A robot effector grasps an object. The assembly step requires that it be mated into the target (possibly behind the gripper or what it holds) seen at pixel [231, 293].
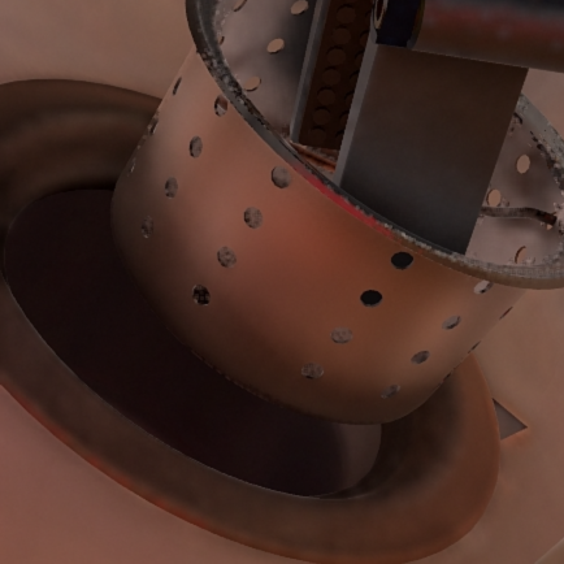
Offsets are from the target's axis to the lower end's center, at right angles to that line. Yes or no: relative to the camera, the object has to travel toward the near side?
Yes
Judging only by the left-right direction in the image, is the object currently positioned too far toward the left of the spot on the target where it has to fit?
No
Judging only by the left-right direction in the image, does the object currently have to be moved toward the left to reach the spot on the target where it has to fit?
Yes
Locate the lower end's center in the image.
(272, 291)
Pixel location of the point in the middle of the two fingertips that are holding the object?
(364, 209)
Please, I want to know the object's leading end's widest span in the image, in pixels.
370 px
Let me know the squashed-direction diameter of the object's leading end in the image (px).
189 px
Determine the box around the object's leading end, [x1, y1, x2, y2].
[107, 164, 426, 431]
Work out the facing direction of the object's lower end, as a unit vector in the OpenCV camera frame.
[-0.54, 0.71, 0.45]
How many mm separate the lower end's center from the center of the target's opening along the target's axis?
3.8 mm
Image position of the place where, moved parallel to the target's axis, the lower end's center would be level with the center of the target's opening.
(260, 306)
